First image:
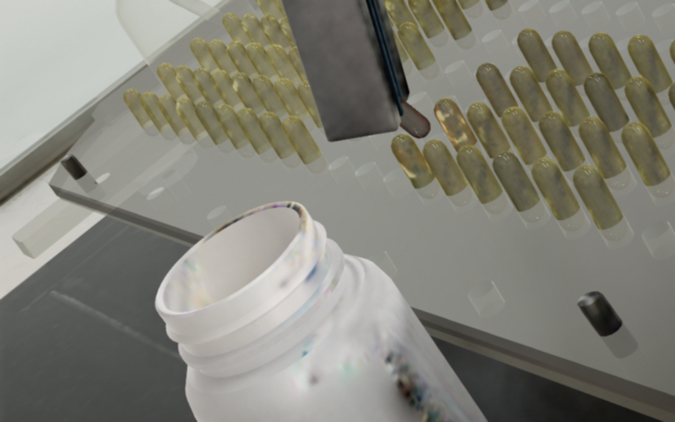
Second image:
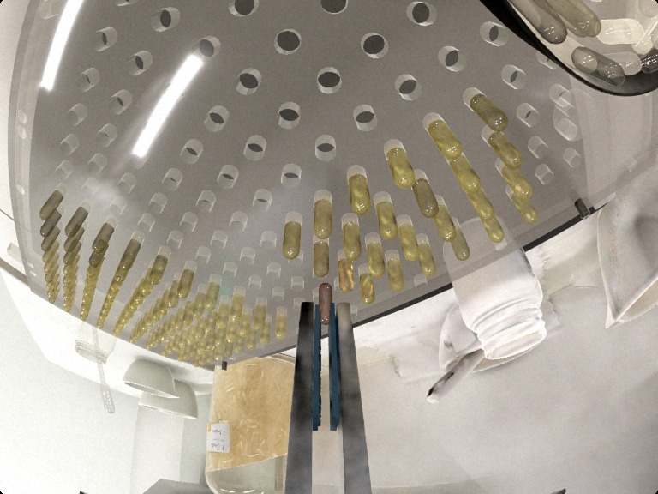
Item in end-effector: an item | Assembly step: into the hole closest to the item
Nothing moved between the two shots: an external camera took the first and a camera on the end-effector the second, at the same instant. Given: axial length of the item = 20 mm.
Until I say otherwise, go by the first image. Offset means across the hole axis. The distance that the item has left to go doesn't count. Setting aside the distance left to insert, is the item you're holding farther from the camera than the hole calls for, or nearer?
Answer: Nearer

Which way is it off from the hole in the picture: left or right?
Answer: Left

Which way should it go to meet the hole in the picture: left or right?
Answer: Right

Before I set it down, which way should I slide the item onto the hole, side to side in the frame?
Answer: Right

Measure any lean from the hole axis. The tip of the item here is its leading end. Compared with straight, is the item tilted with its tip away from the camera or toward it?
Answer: It's tilted with its tip toward the camera.

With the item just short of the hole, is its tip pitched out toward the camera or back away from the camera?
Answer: Out toward the camera

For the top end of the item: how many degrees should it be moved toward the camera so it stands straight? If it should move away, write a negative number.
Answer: +8°

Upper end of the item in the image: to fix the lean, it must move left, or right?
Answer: right

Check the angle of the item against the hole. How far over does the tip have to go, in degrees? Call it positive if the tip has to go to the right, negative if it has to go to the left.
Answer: -20°
